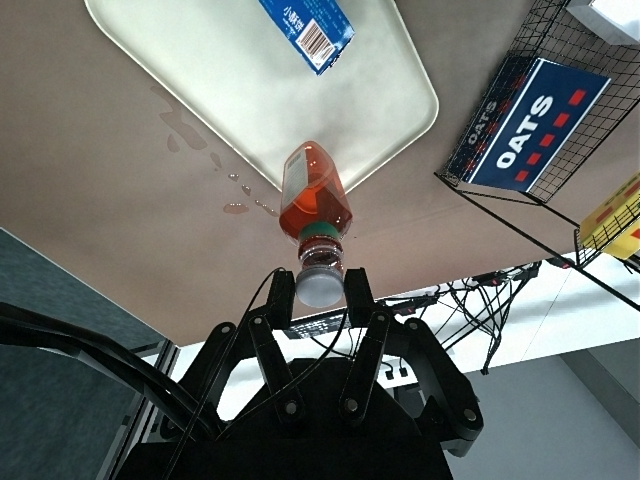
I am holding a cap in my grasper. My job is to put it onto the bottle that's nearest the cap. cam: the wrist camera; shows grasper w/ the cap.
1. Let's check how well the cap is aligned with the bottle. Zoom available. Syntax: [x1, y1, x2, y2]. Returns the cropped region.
[260, 240, 360, 340]
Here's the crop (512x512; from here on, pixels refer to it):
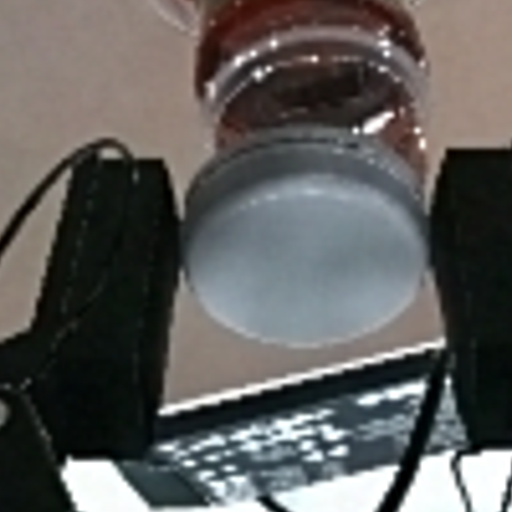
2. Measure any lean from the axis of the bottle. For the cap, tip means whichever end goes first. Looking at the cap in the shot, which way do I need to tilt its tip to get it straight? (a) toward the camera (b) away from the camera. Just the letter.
a
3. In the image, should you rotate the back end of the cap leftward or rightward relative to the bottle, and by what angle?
Rightward, 3.6°
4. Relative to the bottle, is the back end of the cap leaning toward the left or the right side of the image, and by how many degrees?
Toward the left side, 3.6 degrees
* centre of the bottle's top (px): [323, 178]
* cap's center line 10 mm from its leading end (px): [305, 262]
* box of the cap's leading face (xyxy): [182, 124, 426, 298]
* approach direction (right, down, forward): [-0.08, -0.63, 0.77]
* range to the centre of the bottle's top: 20.1 cm
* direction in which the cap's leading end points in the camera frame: [-0.01, -0.58, 0.81]
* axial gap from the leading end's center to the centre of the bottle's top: 0.60 cm
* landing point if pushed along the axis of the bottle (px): [302, 188]
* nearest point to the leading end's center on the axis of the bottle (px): [326, 206]
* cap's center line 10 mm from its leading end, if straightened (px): [310, 265]
